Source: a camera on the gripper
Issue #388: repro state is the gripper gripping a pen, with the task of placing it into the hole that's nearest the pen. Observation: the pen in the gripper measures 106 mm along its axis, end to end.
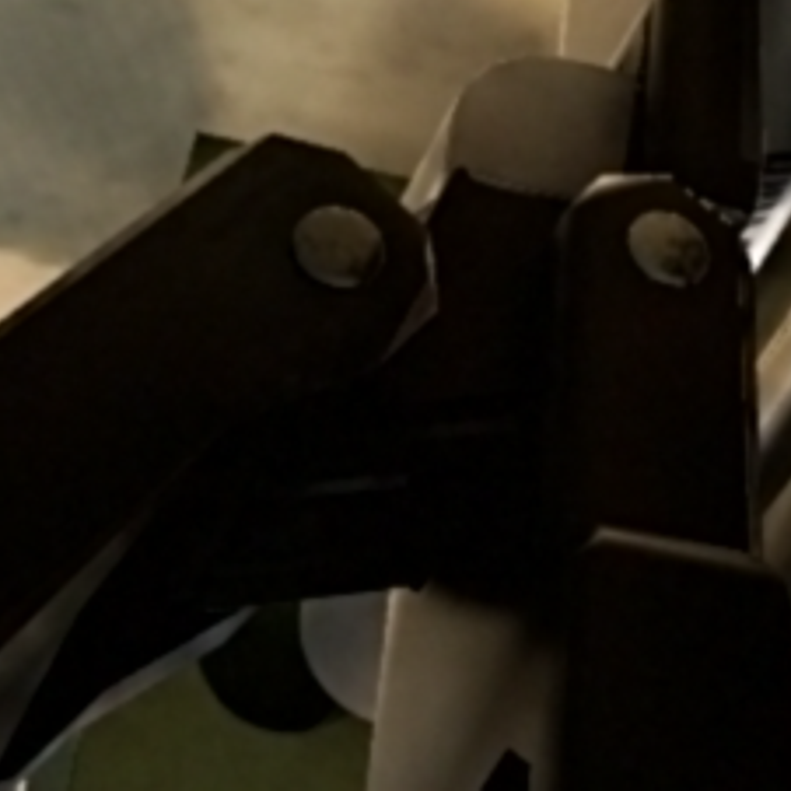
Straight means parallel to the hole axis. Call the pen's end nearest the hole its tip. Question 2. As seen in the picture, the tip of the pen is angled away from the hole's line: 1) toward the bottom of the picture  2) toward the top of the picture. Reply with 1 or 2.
1
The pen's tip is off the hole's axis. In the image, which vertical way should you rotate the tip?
Up
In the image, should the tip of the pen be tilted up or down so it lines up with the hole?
up
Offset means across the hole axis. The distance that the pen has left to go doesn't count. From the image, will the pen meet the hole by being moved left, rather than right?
Yes
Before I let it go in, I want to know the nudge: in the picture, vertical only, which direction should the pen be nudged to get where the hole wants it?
Up
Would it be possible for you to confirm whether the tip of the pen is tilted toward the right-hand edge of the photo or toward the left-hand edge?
It is tilted toward the left-hand edge.
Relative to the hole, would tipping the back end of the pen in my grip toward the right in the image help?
No
